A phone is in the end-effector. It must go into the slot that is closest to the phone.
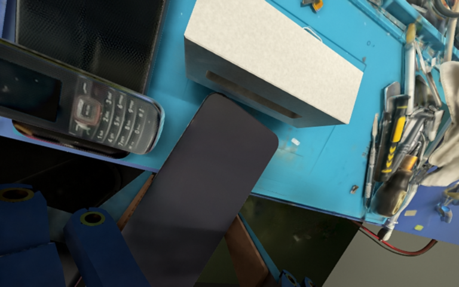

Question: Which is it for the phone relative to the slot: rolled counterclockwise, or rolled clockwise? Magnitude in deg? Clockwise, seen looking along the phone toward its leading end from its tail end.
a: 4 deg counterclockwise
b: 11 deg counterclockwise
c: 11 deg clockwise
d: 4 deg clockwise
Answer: d
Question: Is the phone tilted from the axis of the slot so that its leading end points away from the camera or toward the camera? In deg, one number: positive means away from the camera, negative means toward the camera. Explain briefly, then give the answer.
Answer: If it were straight, the phone would be seen about 74° from end-on
It's seen about 75° from end-on
Its tail end leans 75 - 74 = 1° away from the camera, so its leading end points toward the camera
So: -1
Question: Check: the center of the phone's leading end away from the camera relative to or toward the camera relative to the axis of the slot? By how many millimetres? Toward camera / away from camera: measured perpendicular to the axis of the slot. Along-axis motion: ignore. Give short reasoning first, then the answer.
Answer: Leading end at (249, 115), slot at (256, 98)
Gap along the axis ≈ 8.2 mm
Pushed straight in, it lands at (253, 106)
Its miss has a component of 8.5 px away from the camera
Scale that way ≈ 0.51 px/mm
Offset = 8.5 / 0.51 = 16.7 mm
So: 16.7 mm away
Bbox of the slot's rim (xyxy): [204, 69, 303, 119]
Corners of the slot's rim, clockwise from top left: (207, 69), (303, 117), (292, 119), (204, 77)
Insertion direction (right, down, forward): [0.32, -0.95, 0.05]
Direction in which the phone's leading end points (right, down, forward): [0.53, -0.85, 0.03]
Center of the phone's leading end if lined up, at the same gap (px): (253, 109)
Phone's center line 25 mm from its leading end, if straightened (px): (240, 144)
